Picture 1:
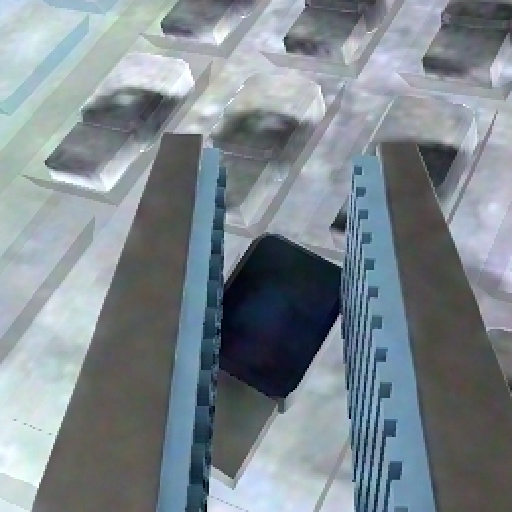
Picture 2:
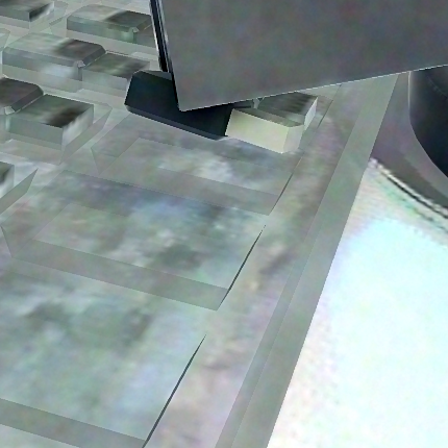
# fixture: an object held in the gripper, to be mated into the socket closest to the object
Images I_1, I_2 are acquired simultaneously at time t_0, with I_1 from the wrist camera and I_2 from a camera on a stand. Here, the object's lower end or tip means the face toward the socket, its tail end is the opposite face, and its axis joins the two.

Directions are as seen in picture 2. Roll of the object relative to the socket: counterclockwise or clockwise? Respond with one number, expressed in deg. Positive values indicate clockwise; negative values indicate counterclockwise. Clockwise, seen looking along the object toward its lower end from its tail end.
3.9
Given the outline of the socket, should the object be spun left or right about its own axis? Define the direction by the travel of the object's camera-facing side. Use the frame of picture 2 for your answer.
Right
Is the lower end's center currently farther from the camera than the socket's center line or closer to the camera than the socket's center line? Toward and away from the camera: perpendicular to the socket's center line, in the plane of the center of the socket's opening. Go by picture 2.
Closer
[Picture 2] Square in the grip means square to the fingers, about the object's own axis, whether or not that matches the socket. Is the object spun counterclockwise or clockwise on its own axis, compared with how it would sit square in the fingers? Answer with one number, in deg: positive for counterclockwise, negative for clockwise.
-28.5
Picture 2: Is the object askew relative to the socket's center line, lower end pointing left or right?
Left
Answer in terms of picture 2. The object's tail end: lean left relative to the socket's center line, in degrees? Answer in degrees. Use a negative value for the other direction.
-10.5
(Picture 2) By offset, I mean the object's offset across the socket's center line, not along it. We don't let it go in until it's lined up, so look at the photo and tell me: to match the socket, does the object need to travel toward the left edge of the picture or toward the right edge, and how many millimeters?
Toward the left edge, 1.0 mm
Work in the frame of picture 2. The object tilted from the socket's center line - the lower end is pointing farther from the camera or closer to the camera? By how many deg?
16.9° closer
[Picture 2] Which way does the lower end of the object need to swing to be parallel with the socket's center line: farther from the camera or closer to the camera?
Farther
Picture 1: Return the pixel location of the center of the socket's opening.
[293, 381]
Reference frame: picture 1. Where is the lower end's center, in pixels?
[252, 364]
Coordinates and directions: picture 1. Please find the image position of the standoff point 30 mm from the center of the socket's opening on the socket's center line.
[236, 227]
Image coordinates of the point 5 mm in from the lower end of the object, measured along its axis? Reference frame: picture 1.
[253, 348]
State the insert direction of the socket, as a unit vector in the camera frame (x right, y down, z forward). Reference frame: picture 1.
[0.21, 0.77, 0.60]
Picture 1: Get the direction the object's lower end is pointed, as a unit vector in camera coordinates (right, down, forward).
[-0.05, 0.63, 0.78]
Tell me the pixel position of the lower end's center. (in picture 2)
[209, 132]
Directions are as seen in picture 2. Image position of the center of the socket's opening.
[201, 149]
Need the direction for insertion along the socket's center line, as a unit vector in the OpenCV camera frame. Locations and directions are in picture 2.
[-0.14, 0.93, 0.33]
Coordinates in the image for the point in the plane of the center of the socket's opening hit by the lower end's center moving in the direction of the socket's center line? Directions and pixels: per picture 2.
[206, 160]
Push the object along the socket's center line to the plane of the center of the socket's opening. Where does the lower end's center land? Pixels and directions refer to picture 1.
[262, 388]
